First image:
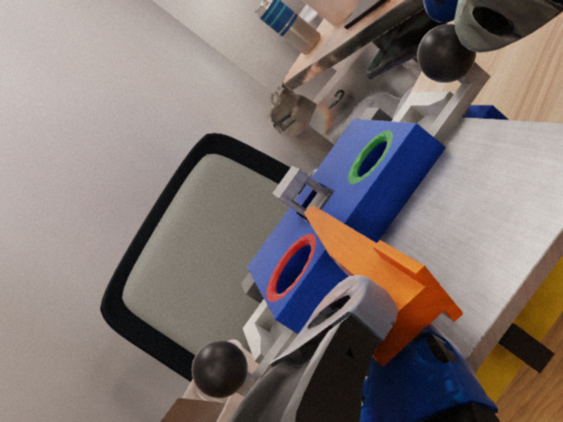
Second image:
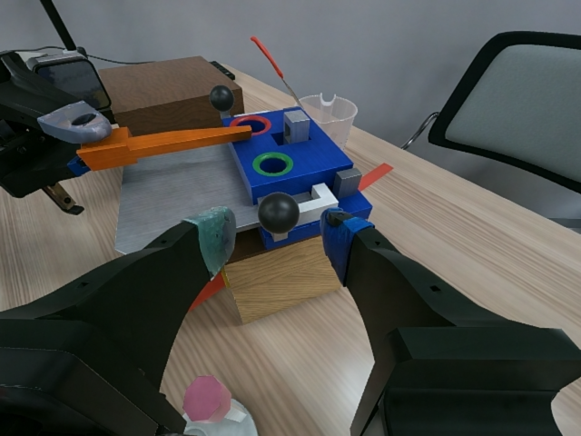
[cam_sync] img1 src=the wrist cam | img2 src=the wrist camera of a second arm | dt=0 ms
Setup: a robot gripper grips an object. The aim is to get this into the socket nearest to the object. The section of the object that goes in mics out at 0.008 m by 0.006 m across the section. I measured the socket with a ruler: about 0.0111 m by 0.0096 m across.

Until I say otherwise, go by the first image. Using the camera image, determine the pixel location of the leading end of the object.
(313, 216)
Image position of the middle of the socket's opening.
(309, 198)
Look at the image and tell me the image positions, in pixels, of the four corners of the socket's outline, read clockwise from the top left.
(306, 182), (325, 196), (313, 214), (293, 200)
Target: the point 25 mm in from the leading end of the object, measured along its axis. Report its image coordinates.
(332, 228)
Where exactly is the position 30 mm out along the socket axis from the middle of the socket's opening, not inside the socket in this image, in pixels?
(328, 211)
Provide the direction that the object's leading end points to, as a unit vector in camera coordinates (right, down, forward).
[-0.21, -0.17, 0.96]
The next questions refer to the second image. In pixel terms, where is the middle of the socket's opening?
(287, 132)
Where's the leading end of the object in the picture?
(251, 131)
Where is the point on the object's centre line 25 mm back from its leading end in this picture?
(216, 137)
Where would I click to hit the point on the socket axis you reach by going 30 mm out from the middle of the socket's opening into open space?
(248, 139)
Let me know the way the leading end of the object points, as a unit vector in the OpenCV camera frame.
[0.92, -0.26, 0.28]
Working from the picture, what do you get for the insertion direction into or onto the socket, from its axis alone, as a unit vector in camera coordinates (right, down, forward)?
[0.93, -0.26, 0.26]
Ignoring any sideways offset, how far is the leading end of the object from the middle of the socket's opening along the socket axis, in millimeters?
26 mm
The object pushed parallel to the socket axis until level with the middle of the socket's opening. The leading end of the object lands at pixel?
(285, 126)
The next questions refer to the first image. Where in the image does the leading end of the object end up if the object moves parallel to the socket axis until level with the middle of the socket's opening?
(298, 204)
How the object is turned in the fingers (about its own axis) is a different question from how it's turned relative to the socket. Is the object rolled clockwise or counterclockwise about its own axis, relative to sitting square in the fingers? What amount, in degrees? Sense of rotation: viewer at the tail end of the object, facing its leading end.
14 degrees clockwise
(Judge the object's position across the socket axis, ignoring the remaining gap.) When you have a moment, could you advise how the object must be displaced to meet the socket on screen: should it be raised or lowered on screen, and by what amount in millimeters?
Raised, 2 mm
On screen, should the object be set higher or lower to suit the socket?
higher
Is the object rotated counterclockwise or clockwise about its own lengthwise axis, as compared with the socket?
Clockwise
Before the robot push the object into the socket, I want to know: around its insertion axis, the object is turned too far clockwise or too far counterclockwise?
Too far clockwise
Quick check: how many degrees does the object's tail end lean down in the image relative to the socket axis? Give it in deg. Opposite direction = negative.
-1
